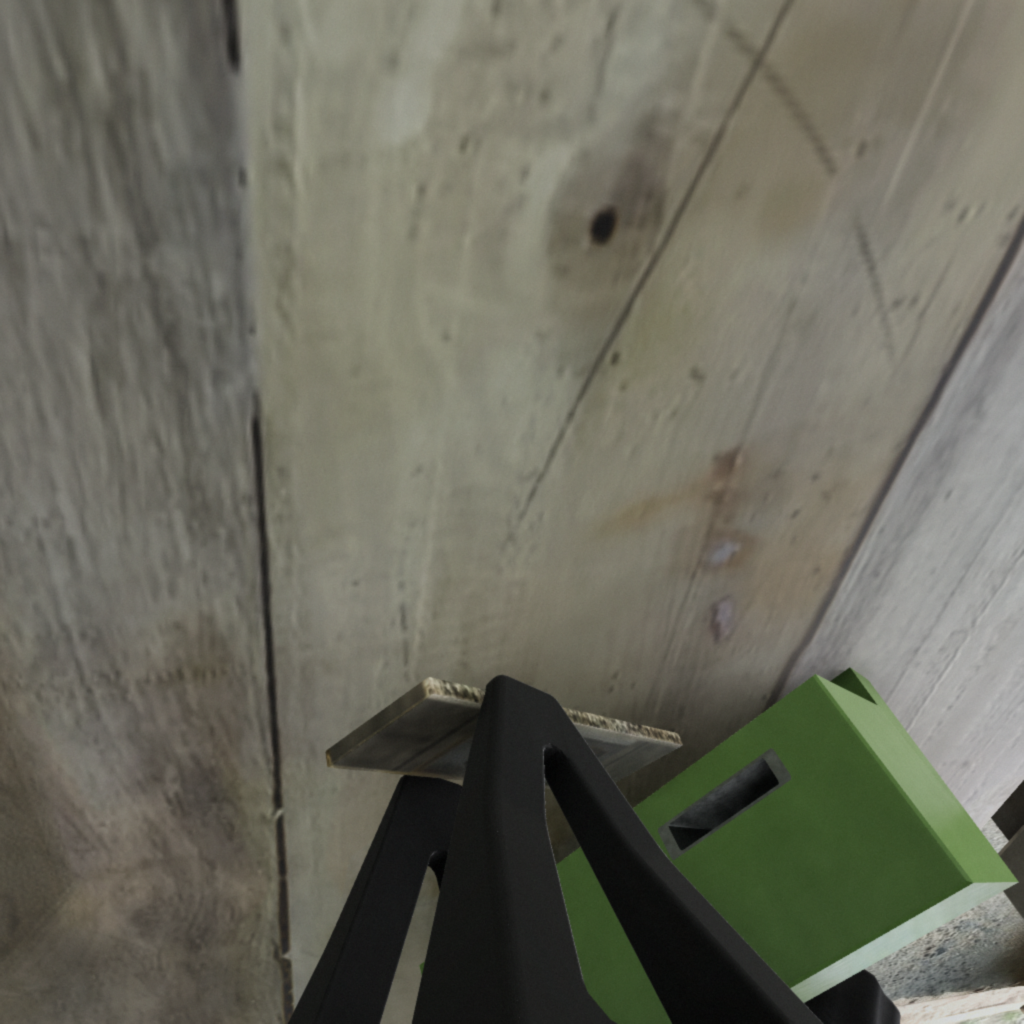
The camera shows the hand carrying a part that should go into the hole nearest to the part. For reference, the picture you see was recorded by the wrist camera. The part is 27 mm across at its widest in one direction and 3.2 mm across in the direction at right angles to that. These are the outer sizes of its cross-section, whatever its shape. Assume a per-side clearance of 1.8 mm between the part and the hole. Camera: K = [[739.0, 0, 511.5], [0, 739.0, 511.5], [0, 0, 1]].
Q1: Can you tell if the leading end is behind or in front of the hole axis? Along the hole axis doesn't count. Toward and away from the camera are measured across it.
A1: Behind
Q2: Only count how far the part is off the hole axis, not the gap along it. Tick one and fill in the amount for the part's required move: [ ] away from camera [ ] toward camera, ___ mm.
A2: Toward camera, 14.8 mm
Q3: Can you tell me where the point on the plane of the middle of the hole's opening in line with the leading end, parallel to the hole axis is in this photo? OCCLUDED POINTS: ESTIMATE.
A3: (669, 770)
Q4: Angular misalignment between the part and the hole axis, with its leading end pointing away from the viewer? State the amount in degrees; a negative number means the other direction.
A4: 1
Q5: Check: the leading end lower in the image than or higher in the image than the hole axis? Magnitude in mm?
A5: Higher, 6.0 mm
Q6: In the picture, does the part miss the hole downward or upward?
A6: It misses upward in the picture.
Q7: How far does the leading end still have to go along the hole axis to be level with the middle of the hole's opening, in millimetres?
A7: 16.0 mm
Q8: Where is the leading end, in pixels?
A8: (636, 763)
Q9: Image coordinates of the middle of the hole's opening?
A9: (721, 805)
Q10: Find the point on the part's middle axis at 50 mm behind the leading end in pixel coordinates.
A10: (501, 743)
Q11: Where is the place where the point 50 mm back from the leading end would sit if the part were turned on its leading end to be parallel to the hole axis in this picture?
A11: (499, 737)
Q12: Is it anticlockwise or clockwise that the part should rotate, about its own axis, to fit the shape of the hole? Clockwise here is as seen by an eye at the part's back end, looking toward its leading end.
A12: Anticlockwise
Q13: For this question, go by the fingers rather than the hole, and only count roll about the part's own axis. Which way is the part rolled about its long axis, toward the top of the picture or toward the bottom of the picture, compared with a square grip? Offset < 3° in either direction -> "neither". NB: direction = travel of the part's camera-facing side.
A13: Down
